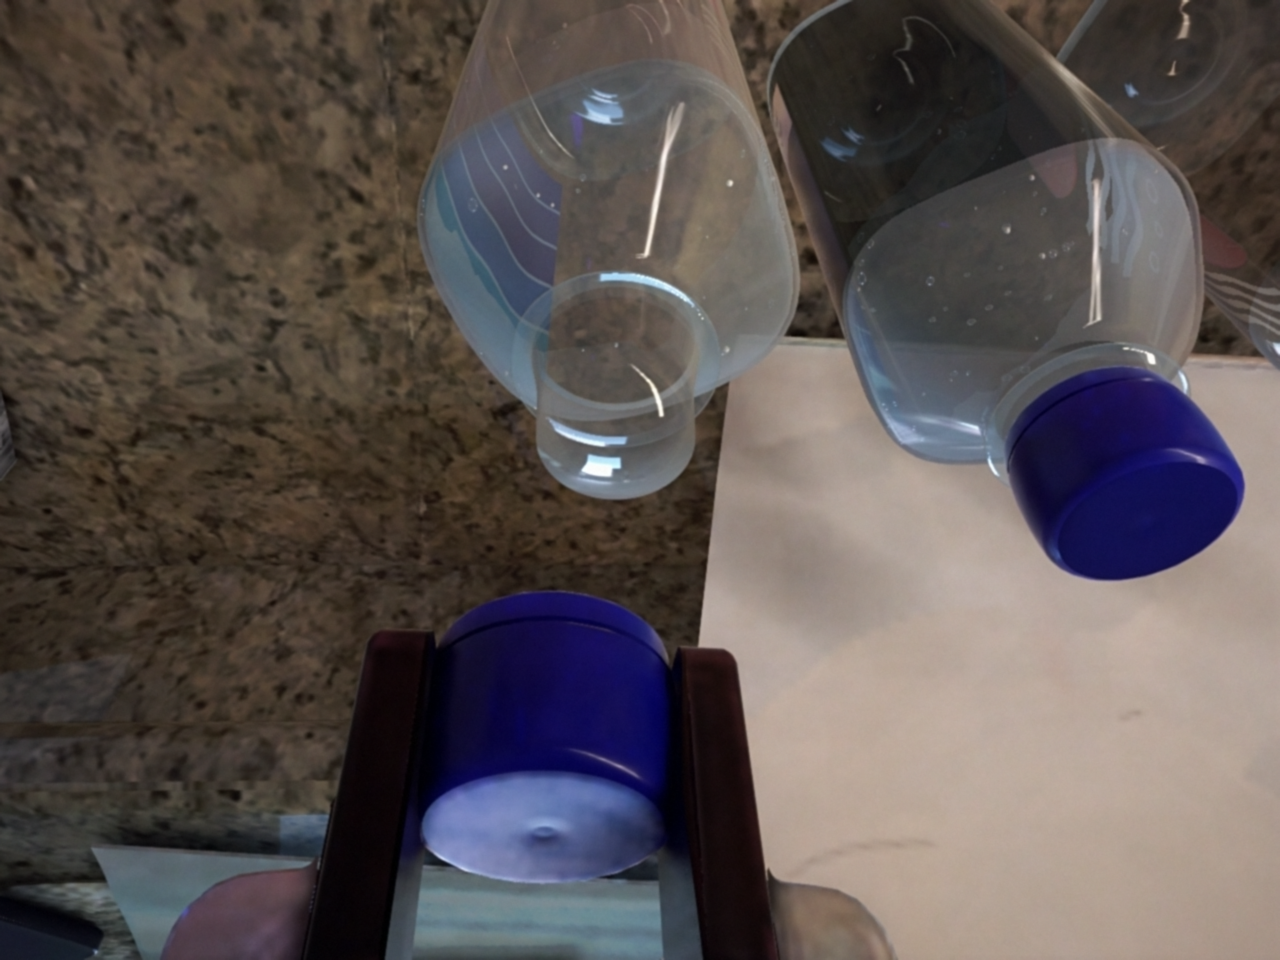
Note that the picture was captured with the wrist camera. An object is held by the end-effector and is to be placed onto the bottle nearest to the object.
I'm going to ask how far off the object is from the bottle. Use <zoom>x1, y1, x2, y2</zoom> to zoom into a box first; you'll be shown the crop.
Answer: <zoom>170, 170, 960, 960</zoom>
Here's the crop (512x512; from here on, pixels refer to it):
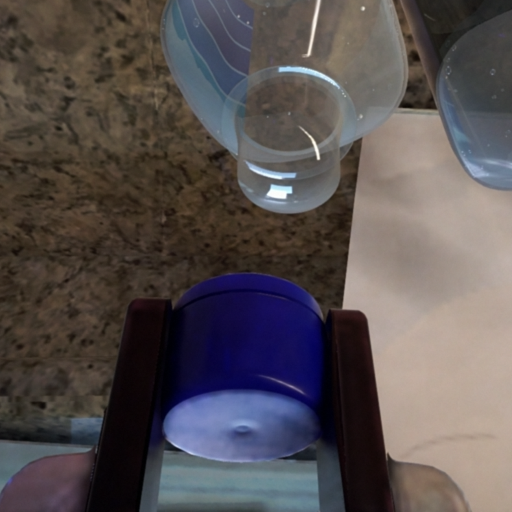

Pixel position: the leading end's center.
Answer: (248, 318)

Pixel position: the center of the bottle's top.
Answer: (288, 176)

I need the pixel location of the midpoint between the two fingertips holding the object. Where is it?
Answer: (247, 329)

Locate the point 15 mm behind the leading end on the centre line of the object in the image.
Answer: (244, 391)

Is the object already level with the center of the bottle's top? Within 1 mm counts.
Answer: No

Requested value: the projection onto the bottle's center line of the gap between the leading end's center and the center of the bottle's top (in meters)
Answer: 0.0308

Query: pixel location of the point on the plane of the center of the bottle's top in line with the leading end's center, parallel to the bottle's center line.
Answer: (254, 207)

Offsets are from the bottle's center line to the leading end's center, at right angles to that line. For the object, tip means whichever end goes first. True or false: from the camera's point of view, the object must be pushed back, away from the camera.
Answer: False

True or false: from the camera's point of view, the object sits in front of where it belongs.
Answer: False
